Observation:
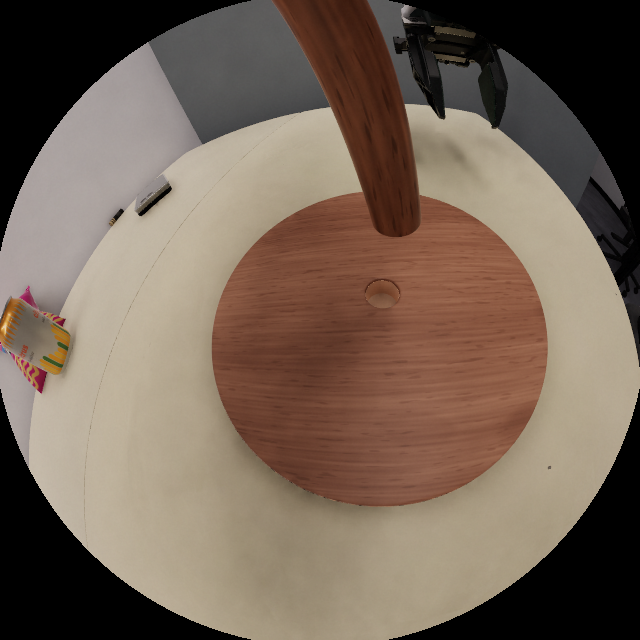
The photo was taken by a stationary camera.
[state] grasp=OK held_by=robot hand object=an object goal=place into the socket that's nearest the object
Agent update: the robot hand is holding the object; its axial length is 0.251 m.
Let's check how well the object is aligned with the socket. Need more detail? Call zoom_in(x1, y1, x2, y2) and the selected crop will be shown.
zoom_in(280, 80, 580, 380)
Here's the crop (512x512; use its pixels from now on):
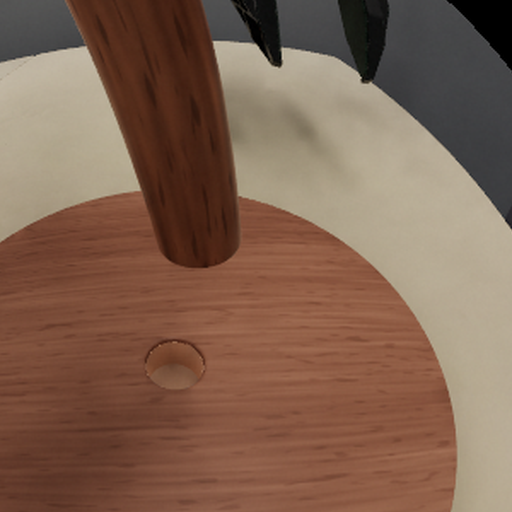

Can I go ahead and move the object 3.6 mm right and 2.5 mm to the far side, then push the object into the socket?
No. That move goes the wrong way. Swing the object's top 8 degrees right and 4 degrees to the far side, pivoting on its lower end. Move the object 3.6 mm left and 2.5 mm to the far side. Then guide it straight in.
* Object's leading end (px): (199, 240)
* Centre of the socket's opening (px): (174, 362)
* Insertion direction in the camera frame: [0.22, 0.45, 0.86]
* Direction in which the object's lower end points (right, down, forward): [0.37, 0.40, 0.84]
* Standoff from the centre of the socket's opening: 35.0 mm
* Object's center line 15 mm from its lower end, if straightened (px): (199, 144)
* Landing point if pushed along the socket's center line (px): (190, 373)
